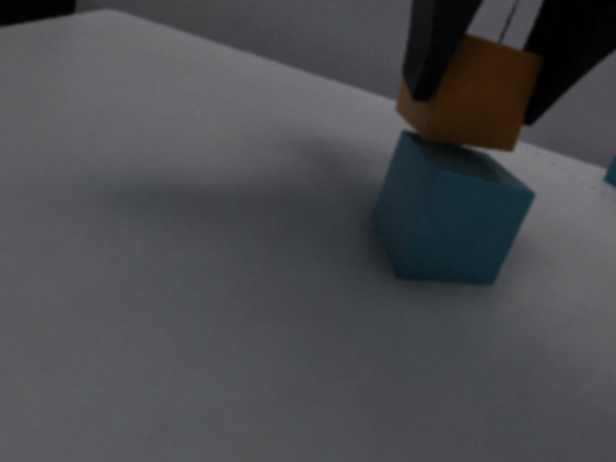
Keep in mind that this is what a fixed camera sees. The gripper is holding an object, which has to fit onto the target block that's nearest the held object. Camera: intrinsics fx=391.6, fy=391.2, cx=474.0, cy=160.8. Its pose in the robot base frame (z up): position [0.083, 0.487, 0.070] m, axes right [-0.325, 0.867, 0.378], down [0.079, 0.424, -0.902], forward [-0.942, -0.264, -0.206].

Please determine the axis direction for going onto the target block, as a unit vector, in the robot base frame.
[0.00, 0.00, -1.00]
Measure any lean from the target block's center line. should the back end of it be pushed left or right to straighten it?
right
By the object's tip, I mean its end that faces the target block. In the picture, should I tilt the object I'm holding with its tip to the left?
Yes
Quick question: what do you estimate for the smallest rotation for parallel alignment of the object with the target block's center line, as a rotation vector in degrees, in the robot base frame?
[-5, -6, 0]
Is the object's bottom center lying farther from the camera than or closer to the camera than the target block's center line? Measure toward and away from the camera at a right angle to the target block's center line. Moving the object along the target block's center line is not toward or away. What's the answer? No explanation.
Farther
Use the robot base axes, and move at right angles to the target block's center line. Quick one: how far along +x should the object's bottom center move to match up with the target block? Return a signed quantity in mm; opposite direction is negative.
20.5
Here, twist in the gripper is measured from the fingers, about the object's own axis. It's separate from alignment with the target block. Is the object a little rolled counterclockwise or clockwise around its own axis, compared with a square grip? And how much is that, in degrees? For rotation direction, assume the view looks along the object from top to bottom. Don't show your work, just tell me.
1° counterclockwise
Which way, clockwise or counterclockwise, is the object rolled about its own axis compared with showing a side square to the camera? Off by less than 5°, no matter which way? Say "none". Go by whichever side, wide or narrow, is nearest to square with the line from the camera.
Counterclockwise
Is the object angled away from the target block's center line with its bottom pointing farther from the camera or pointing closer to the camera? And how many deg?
4° farther
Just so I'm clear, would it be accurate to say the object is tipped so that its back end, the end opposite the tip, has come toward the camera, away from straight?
Yes
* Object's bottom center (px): [451, 131]
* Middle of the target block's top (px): [467, 159]
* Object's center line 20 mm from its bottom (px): [463, 85]
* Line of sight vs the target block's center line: 78°
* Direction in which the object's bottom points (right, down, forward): [-0.27, 0.92, 0.28]
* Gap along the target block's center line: 3.6 mm
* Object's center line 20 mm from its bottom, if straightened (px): [469, 87]
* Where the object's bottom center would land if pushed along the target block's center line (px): [448, 138]
